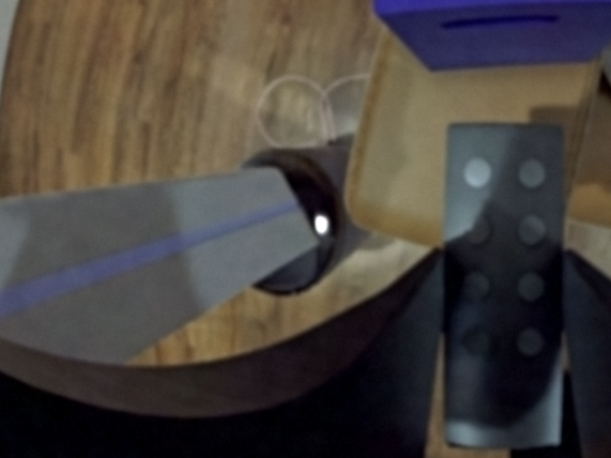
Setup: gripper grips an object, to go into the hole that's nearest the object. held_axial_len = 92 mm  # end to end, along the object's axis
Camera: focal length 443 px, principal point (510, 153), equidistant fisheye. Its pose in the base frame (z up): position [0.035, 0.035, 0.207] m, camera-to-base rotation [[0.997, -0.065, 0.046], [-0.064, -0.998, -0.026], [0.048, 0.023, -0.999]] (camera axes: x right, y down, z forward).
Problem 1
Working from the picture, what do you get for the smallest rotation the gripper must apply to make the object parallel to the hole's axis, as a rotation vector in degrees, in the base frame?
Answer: [12, 0, 5]
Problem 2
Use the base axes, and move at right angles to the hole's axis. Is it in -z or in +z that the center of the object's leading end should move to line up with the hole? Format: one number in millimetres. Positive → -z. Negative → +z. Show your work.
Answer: Move right ≈ 0.2 mm, along [1.00, 0.00, 0.04]
Move away from the camera ≈ -4.2 mm, along [0.04, 0.00, -1.00]
z: 0.2 × 0.04 + -4.2 × -1.0 = 4.2 mm
Answer: -4.2
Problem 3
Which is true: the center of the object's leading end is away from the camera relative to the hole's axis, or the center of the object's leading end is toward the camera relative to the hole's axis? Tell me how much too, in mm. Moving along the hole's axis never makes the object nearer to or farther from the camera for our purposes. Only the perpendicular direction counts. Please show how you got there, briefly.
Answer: Leading end at (505, 125), hole at (499, 21)
Gap along the axis ≈ 28.6 mm
Pushed straight in, it lands at (499, 25)
Its miss has a component of 3.9 px away from the camera
Scale that way ≈ 0.93 px/mm
Offset = 3.9 / 0.93 = 4.2 mm
Answer: Away, 4.2 mm
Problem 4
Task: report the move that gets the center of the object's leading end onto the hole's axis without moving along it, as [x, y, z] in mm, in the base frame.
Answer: [0.0, 0.0, 4.2]
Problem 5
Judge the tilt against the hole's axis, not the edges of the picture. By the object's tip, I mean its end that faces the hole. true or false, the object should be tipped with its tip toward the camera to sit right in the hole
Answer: true
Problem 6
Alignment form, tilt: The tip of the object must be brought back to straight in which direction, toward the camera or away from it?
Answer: The tip must be brought back 12° toward the camera.
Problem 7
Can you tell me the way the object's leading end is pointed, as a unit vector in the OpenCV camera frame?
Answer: [0.01, -0.98, 0.18]
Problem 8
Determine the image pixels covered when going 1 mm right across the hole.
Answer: 3.6
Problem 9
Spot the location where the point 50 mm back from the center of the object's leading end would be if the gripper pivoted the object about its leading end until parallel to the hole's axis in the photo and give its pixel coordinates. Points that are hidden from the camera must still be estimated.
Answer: (516, 298)
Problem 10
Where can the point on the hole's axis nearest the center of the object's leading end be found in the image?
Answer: (506, 124)
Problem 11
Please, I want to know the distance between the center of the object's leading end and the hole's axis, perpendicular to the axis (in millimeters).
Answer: 4.2 mm
